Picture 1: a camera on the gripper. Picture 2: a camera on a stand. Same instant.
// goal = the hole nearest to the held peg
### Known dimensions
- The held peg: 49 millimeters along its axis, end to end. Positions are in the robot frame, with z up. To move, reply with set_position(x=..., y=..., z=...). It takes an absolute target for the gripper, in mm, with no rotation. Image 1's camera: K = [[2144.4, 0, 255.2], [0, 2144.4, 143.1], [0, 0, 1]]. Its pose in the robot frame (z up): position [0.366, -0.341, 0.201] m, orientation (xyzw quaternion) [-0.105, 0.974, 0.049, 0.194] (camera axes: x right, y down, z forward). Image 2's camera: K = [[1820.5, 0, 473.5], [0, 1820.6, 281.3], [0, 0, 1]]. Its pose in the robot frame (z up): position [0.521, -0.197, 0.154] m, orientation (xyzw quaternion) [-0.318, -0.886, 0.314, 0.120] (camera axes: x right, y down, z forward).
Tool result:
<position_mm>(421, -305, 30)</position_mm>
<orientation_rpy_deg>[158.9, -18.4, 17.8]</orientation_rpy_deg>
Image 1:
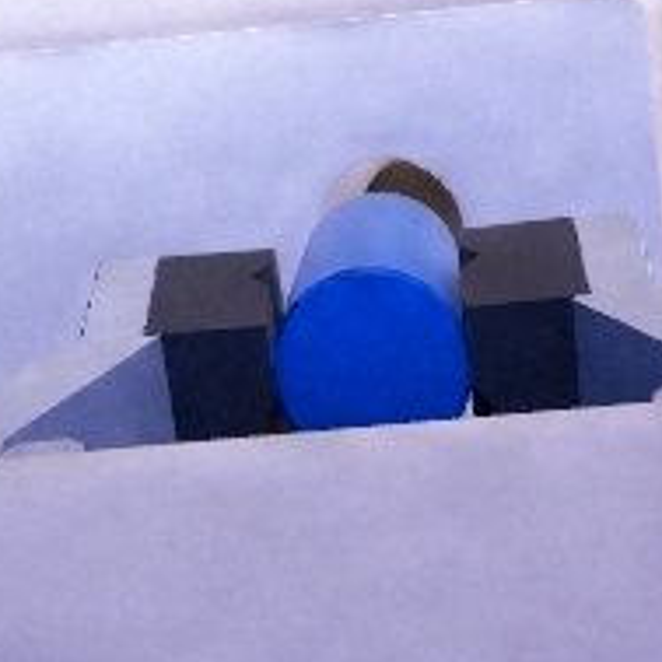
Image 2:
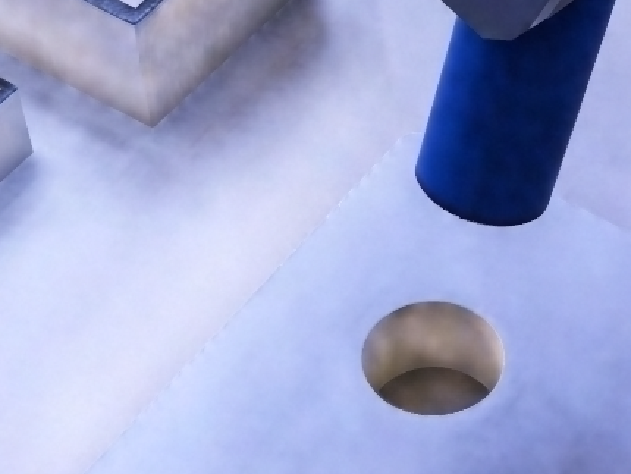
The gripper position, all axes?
(421, -305, 30)
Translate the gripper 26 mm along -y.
set_position(x=421, y=-331, z=30)
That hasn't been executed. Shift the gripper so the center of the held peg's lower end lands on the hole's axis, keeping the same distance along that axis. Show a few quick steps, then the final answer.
Now at (421, -305, 30)
Move by (8, 1, 0)
x: 421 + 8 = 429
y: -305 + 1 = -304
z: 30 + 0 = 30
So: set_position(x=429, y=-304, z=30)
